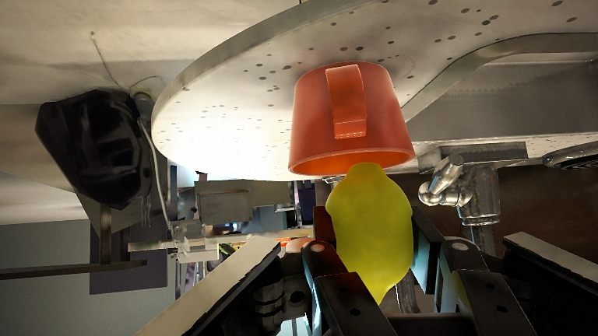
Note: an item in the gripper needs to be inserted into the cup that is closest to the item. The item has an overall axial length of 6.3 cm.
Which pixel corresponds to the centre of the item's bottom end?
(365, 163)
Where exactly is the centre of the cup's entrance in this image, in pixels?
(350, 165)
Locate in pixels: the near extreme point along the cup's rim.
(347, 153)
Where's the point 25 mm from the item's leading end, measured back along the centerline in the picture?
(367, 218)
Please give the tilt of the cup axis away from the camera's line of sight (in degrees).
80
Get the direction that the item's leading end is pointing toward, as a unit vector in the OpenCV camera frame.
[0.01, -0.97, 0.26]
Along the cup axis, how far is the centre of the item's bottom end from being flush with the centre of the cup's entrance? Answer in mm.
0.4 mm
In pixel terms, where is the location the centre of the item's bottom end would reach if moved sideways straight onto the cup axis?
(350, 166)
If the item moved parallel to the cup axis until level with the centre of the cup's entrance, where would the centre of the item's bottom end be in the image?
(365, 162)
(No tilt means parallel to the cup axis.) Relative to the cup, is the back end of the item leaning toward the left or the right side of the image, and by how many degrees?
Toward the left side, 4 degrees
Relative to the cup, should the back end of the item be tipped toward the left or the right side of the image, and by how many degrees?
Toward the right side, 4 degrees
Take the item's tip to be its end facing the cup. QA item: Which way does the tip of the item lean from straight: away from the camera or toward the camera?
The tip leans 5° away from the camera.
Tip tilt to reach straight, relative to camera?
5° toward the camera.
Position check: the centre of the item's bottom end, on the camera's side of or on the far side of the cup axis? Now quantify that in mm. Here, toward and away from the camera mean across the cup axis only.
Unclear from this view: probably between 5.0 mm to the camera's side and 7.0 mm to the far side. A closer look or another angle would help.
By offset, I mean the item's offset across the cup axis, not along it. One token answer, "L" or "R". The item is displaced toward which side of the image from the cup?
R
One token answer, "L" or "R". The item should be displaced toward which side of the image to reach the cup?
L
